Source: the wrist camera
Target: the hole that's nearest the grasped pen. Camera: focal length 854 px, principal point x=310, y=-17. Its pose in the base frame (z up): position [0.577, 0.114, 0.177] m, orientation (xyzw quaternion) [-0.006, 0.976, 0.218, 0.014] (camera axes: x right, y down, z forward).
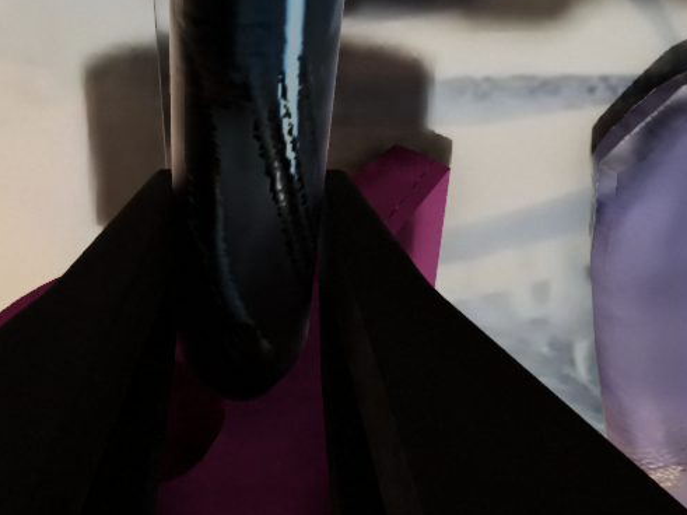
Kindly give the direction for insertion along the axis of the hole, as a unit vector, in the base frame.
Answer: [0.03, 1.00, 0.00]

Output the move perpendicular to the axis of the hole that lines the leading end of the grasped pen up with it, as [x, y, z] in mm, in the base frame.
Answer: [11.8, -0.4, 1.0]

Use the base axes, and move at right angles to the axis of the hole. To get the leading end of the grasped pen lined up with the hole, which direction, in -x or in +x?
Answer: +x

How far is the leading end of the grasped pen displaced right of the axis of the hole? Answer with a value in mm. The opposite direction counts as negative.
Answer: 11.8

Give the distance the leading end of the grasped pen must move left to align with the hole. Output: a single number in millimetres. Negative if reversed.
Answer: 11.8

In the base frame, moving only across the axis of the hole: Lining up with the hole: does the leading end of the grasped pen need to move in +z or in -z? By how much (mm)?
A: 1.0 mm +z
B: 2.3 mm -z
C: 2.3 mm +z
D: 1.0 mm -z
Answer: A

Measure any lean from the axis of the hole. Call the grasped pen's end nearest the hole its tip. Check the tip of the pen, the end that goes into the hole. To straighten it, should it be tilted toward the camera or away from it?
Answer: Toward the camera

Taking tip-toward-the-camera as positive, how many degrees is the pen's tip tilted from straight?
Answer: -2 degrees
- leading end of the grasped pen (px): x=239, y=355
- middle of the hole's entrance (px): x=155, y=416
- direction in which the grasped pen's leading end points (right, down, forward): [-0.05, 0.89, 0.46]
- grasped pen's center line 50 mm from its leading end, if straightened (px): x=240, y=36
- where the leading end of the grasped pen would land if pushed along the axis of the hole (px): x=239, y=415
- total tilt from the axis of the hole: 2 degrees
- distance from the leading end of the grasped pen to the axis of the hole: 11.9 mm
